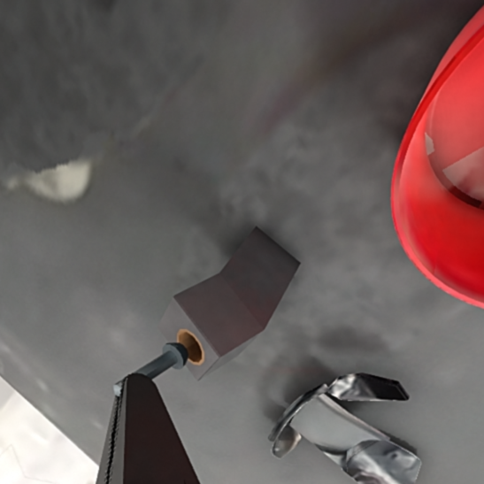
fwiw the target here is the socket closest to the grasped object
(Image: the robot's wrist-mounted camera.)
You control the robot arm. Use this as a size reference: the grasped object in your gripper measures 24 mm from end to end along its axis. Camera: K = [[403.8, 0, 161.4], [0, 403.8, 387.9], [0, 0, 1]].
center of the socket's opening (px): (190, 347)
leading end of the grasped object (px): (182, 350)
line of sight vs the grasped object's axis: 52.3 degrees
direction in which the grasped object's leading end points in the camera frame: [0.69, -0.48, 0.54]
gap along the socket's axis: 6.0 mm
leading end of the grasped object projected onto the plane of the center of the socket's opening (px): (198, 341)
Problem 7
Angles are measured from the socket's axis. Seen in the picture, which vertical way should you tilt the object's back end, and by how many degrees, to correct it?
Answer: Up, 2.2°
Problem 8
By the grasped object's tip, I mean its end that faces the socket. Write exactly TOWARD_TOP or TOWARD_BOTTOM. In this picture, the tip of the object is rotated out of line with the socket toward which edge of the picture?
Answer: TOWARD_TOP
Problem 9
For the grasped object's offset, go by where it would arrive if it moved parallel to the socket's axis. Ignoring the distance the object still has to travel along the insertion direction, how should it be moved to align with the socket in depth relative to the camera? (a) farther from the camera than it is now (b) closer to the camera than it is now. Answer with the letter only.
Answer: a
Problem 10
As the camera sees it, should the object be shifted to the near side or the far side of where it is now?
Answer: the far side
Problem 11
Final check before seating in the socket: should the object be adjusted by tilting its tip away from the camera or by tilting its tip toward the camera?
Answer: It should be adjusted by tilting its tip 6.9° toward the camera.
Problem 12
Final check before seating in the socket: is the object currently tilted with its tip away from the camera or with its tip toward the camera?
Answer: It is tilted with its tip 6.9° away from the camera.
